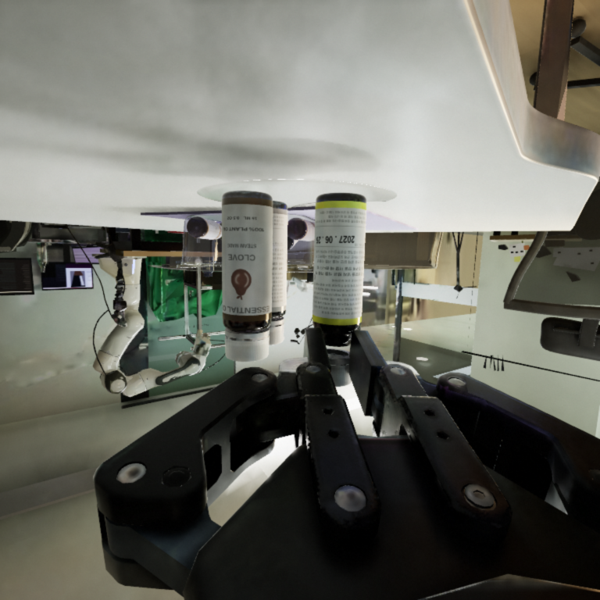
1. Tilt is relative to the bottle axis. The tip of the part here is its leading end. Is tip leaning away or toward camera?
away
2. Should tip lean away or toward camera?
toward
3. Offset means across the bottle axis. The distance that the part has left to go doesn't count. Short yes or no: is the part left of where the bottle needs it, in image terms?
Yes
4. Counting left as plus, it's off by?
2 mm
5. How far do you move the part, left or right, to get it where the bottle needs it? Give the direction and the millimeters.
2 mm right
